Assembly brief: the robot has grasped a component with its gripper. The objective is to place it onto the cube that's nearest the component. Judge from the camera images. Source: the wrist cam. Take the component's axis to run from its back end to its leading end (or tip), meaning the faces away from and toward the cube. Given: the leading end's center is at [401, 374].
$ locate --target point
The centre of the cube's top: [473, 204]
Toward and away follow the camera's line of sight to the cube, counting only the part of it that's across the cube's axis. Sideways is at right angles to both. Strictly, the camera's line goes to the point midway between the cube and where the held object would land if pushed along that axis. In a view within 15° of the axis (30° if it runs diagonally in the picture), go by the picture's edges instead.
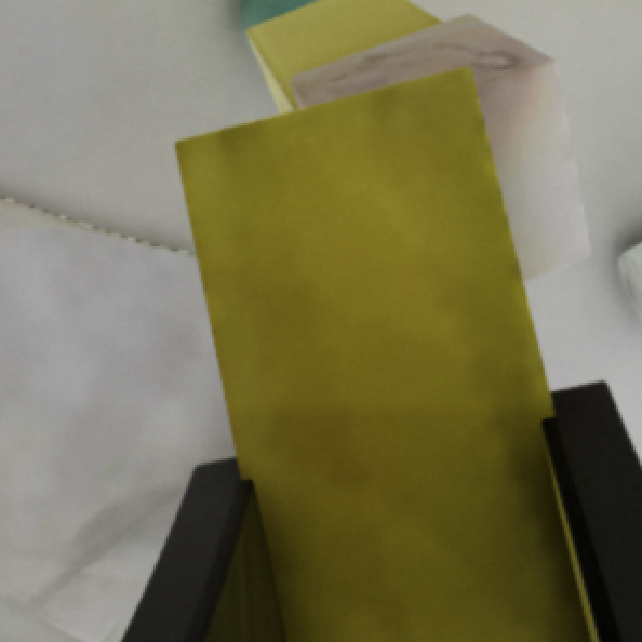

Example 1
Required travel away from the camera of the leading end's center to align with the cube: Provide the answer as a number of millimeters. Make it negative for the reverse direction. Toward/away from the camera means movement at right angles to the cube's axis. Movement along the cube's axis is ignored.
-2.2

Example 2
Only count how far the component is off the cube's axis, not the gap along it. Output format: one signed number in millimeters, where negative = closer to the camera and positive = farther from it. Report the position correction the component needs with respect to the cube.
-2.2

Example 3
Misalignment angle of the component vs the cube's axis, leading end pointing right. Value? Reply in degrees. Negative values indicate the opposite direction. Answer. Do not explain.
12.3

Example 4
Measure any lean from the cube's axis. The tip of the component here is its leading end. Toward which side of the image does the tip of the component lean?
Right

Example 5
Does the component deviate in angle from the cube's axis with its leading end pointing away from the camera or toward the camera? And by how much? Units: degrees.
Away, 14.0 degrees

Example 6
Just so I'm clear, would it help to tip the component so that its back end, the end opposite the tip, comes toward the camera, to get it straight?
No

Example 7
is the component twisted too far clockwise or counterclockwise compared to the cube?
clockwise

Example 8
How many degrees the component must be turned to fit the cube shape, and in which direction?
2.2° counterclockwise

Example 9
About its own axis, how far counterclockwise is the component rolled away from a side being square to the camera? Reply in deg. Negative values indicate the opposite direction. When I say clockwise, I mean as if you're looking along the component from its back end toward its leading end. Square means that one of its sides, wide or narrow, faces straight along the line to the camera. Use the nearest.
16.5

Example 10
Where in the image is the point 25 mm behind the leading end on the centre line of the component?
[395, 537]

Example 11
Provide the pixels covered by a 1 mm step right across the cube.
8.2

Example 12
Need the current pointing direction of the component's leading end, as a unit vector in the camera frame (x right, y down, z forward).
[0.00, -0.33, 0.94]

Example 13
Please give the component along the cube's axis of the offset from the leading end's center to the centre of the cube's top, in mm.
16.3 mm

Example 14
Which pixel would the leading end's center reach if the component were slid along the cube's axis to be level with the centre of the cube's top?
[362, 299]
